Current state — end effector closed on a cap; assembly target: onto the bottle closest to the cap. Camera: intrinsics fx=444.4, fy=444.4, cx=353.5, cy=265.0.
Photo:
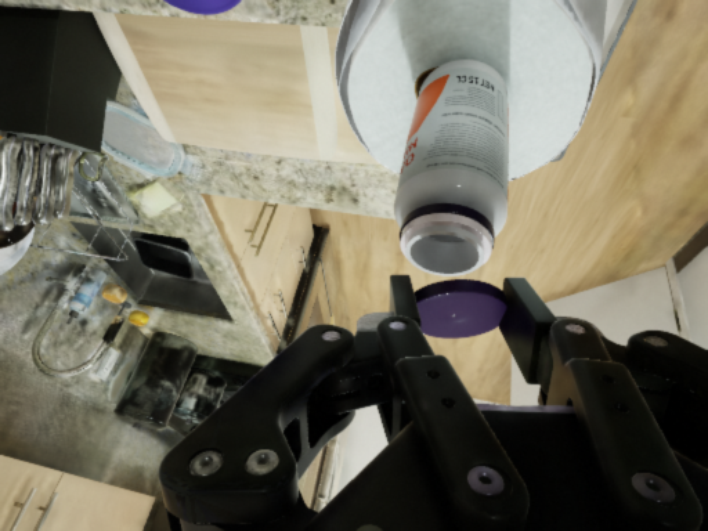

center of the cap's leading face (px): [454, 305]
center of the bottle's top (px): [443, 255]
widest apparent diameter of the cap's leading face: 102 px
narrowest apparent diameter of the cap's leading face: 49 px
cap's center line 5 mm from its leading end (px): [456, 317]
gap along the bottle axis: 23.2 mm
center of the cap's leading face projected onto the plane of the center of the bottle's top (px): [459, 256]
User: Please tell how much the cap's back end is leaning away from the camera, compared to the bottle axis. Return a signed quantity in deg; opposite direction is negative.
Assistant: 0
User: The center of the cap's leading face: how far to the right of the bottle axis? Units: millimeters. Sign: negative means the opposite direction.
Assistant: 6.3
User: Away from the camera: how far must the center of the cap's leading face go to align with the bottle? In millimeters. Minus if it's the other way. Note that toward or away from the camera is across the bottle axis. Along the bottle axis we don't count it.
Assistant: 0.6
